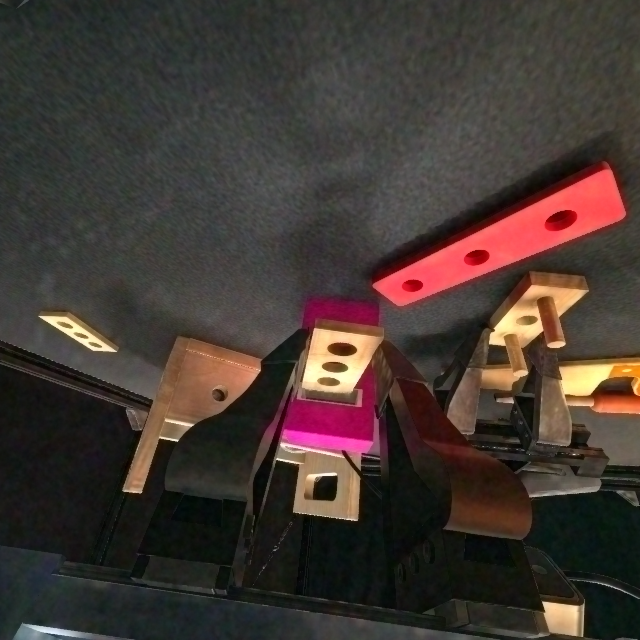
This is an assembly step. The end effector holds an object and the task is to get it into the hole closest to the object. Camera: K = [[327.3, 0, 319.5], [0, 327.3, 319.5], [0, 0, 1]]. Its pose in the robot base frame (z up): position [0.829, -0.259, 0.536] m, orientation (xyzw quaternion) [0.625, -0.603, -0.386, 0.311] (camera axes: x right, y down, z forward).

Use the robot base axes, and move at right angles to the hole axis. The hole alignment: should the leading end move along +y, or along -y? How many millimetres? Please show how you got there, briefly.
Move right ≈ 2.1 mm, along [0.00, -0.99, -0.10]
Move farther from the camera ≈ -3.9 mm, along [0.00, 0.10, -0.99]
y: 2.1 × -0.99 + -3.9 × 0.1 = -2.5 mm
=> 2.5 mm -y
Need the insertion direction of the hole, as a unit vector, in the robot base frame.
[-1.00, 0.00, 0.00]
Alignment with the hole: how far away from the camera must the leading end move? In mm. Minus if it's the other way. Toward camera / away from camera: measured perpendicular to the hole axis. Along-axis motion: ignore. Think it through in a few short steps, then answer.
Leading end at x=326, y=386, hole at x=329, y=394
Gap along the axis ≈ 1.9 mm
Pushed straight in, it lands at x=326, y=387
Its miss has a component of 6.5 px farther from the camera
Scale that way ≈ 1.66 px/mm
Offset = 6.5 / 1.66 = 3.9 mm
=> -3.9
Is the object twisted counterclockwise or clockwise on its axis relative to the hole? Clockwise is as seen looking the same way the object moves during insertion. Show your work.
Across its leading end, its midline runs from x=302, y=383 to x=350, y=389
Matched to the hole, that would run from x=302, y=382 to x=350, y=390
So it's rolled about 2° counterclockwise
=> counterclockwise
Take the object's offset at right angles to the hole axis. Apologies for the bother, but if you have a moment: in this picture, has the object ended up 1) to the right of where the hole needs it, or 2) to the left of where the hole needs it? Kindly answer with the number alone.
2
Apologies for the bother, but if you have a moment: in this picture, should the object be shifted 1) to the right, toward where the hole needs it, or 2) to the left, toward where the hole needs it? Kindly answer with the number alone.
1
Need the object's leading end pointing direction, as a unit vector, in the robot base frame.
[-0.99, 0.14, 0.03]
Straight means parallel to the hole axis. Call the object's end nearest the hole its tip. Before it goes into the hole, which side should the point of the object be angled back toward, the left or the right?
It should be angled back toward the right.
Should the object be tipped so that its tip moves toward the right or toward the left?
Its tip should move toward the right.
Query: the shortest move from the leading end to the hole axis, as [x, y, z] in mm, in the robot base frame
[0.0, -2.5, 3.7]
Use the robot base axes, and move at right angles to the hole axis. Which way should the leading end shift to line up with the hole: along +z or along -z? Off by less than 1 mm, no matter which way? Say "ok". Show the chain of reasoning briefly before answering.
Move right ≈ 2.1 mm, along [0.00, -0.99, -0.10]
Move farther from the camera ≈ -3.9 mm, along [0.00, 0.10, -0.99]
z: 2.1 × -0.1 + -3.9 × -0.99 = 3.7 mm
=> +z
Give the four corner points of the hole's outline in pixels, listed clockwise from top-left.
x=303, y=383, x=358, y=390, x=357, y=405, x=301, y=398
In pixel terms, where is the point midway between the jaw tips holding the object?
x=342, y=346
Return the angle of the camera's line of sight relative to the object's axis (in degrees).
21
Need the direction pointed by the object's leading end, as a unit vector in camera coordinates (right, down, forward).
[-0.12, 0.52, 0.85]
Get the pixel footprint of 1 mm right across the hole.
1.7
